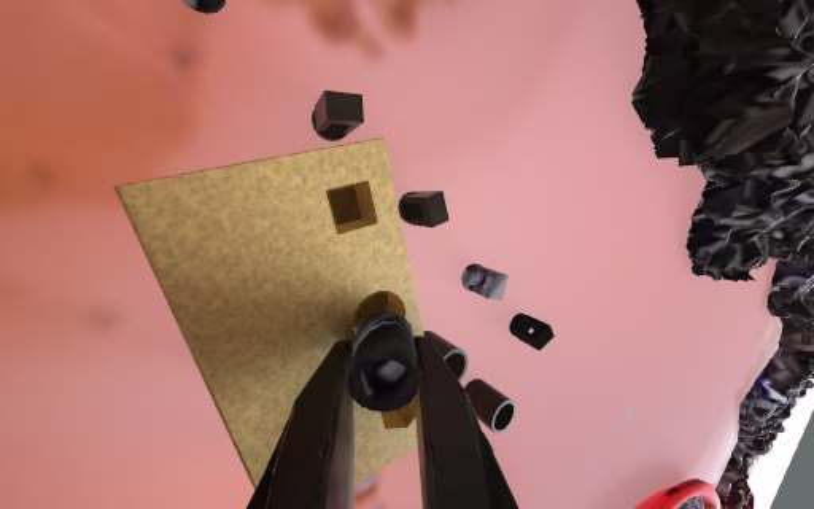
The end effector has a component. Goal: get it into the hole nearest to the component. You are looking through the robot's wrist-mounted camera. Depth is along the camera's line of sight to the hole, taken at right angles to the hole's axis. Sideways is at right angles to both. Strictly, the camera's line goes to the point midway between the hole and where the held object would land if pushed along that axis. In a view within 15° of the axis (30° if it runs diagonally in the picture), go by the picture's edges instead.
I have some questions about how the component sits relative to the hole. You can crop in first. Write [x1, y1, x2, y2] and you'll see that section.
[320, 240, 490, 410]
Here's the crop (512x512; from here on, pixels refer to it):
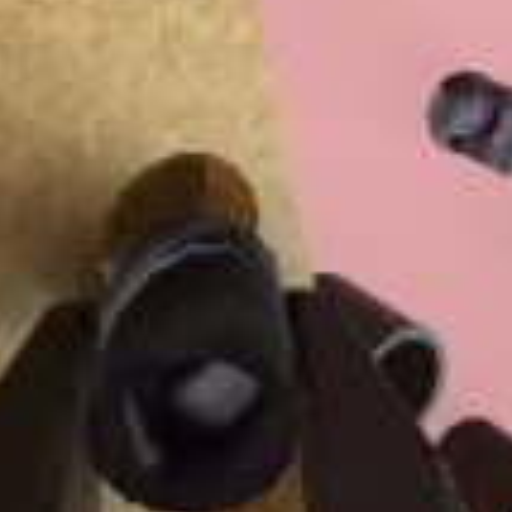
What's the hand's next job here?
Tilt the component's tail end 23.1 deg toward the top of the picture and 10.5 deg away from the viewer, pivoting on its leading end. Shift the component 1.4 mm toward the top of the picture and 1.9 mm toward the viewer. Then slide it straight in.
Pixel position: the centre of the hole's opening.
[182, 235]
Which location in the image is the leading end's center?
[196, 270]
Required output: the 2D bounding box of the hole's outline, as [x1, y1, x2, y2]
[99, 152, 260, 315]
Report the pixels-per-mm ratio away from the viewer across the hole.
9.5
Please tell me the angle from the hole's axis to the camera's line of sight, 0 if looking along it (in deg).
31.8
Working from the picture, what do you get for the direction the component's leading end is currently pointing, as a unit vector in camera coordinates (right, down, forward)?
[-0.05, -0.33, 0.94]
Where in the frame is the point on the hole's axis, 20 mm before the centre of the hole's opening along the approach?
[290, 335]
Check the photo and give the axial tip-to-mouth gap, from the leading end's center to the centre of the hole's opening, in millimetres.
2.7
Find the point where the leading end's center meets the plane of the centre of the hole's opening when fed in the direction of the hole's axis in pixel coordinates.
[184, 259]
